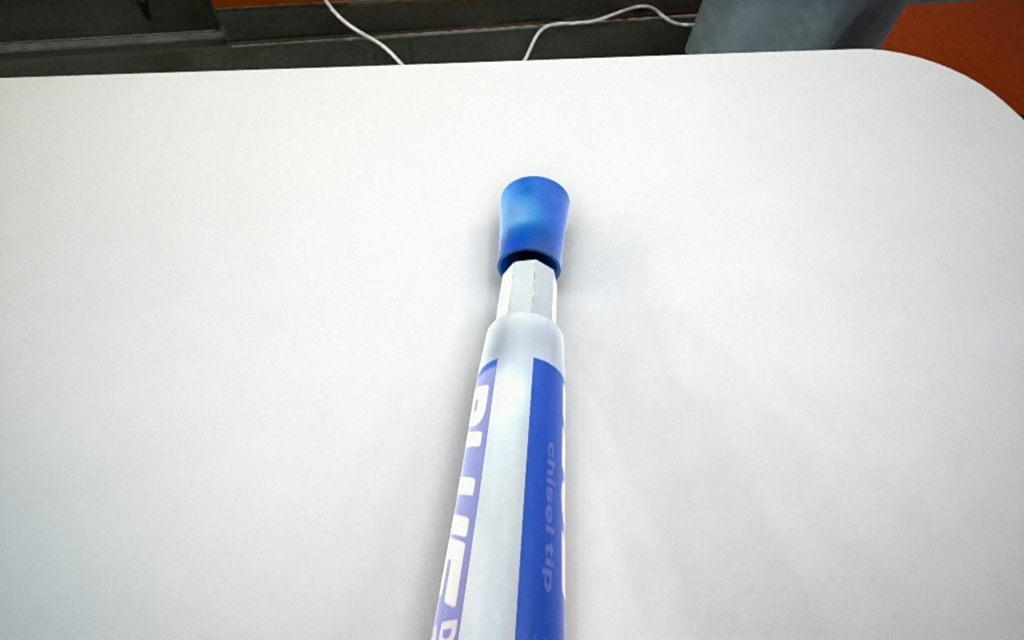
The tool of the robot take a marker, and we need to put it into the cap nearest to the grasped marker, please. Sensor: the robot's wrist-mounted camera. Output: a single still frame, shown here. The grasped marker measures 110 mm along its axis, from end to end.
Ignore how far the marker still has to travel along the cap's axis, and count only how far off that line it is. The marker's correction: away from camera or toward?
Away from the camera.

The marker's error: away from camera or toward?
Toward the camera.

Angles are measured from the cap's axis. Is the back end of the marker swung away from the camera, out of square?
No

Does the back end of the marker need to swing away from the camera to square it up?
Yes
